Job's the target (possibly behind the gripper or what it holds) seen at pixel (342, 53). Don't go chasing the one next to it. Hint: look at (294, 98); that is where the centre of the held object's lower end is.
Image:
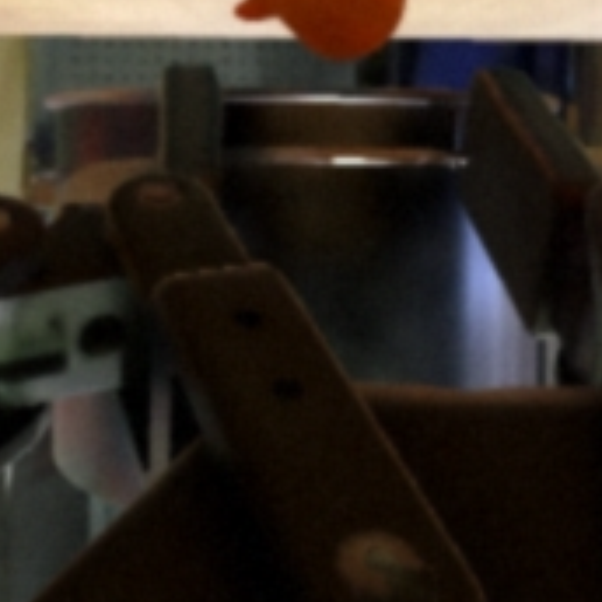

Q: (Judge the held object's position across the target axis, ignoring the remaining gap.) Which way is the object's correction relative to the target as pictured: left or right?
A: Right

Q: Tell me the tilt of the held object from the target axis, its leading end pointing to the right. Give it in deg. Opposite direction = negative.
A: -1

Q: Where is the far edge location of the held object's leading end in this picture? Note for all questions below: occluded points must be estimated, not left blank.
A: (298, 108)

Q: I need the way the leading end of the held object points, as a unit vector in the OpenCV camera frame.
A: [0.01, -1.00, 0.06]

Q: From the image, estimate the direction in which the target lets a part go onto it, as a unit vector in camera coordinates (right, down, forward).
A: [0.02, -1.00, 0.04]

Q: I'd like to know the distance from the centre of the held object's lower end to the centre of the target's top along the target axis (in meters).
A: 0.0087

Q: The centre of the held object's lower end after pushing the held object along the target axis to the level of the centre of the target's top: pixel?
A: (294, 53)

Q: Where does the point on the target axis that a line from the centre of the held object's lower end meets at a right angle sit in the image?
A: (341, 99)
